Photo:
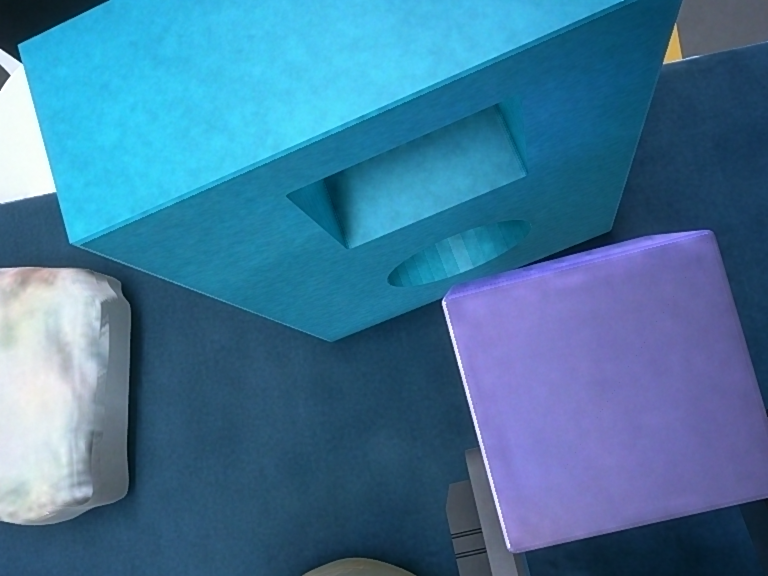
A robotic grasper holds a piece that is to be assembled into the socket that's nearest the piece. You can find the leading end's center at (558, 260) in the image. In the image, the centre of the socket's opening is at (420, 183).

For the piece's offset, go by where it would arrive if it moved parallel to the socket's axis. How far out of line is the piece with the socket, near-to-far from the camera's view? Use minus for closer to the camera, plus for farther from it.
-4 mm
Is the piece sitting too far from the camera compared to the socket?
No
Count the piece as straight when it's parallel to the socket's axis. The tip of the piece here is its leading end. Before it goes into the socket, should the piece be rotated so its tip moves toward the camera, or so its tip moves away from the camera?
It should be rotated so its tip moves away from the camera.
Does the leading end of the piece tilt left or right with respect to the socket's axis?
right
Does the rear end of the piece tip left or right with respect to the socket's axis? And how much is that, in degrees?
left, 7°
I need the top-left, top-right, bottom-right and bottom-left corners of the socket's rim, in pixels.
(284, 195), (521, 93), (528, 175), (347, 249)
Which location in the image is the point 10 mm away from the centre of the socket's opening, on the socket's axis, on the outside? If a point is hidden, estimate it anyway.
(435, 221)
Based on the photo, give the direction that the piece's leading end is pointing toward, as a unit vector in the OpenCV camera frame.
[-0.26, -0.96, -0.01]
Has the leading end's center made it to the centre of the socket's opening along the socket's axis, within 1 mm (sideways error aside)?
no
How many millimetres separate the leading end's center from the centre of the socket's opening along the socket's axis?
30 mm
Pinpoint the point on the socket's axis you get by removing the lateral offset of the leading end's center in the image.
(466, 301)
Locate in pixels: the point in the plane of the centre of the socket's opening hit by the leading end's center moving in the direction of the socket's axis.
(506, 140)
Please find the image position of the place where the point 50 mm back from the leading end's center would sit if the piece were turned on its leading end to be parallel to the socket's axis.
(656, 486)
